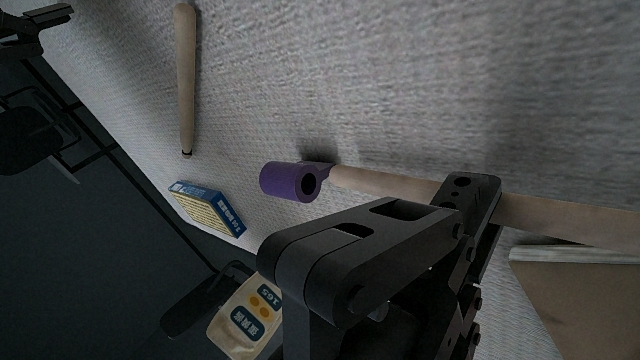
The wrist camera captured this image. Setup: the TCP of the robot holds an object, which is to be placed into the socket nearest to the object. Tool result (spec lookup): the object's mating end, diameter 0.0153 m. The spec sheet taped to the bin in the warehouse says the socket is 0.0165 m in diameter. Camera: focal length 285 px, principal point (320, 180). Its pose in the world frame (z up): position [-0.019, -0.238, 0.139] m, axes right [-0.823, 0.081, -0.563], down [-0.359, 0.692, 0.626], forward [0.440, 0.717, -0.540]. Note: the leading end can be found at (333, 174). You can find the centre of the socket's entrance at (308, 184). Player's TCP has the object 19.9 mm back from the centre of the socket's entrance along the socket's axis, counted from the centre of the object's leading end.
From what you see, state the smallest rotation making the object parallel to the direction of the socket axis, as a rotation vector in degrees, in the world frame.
[2, -5, -1]
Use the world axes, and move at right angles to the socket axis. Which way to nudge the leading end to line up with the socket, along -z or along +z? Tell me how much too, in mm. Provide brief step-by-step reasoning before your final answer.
Move down in the image ≈ 9.4 mm, along [-0.24, 0.68, 0.70]
Move farther from the camera ≈ -2.5 mm, along [-0.23, 0.66, -0.72]
z: 9.4 × 0.7 + -2.5 × -0.72 = 8.4 mm
Final answer: 8.4 mm +z
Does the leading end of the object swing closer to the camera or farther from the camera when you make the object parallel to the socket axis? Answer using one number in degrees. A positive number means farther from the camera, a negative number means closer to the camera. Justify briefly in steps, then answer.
Leading end at (333, 174)
50 mm back along its center line: (397, 186)
If it were straight, that would be at (401, 182)
The difference has a component of 2.8 px closer to the camera
At about 0.78 px/mm, that's 2.8 / 0.78 = 3.6 mm
Its rear end leans asin(3.6 / 50) = 4° that way, so its leading end points farther from the camera
Final answer: -4
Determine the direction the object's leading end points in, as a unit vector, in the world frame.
[0.93, 0.35, -0.09]
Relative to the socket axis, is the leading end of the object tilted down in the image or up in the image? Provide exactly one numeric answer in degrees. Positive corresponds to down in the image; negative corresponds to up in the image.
-3
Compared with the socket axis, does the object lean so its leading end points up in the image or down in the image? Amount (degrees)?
3° up
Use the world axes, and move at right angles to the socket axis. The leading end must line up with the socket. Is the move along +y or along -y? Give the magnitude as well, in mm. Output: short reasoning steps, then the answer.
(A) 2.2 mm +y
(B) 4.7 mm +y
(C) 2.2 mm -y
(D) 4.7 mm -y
Move down in the image ≈ 9.4 mm, along [-0.24, 0.68, 0.70]
Move farther from the camera ≈ -2.5 mm, along [-0.23, 0.66, -0.72]
y: 9.4 × 0.68 + -2.5 × 0.66 = 4.7 mm
Final answer: B
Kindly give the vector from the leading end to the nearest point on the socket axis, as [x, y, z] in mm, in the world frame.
[-1.7, 4.7, 8.3]
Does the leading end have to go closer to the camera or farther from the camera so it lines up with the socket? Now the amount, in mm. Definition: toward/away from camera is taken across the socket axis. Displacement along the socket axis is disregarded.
2.5 mm closer
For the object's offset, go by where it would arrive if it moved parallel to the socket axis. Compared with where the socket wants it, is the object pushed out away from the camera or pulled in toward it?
Pushed out
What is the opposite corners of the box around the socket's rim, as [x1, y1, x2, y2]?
[300, 172, 316, 195]
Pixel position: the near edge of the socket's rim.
(300, 183)
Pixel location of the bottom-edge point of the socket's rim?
(307, 195)
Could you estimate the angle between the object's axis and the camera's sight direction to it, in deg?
47
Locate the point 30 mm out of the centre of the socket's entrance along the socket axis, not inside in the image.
(341, 189)
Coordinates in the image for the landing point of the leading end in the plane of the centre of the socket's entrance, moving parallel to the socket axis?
(312, 171)
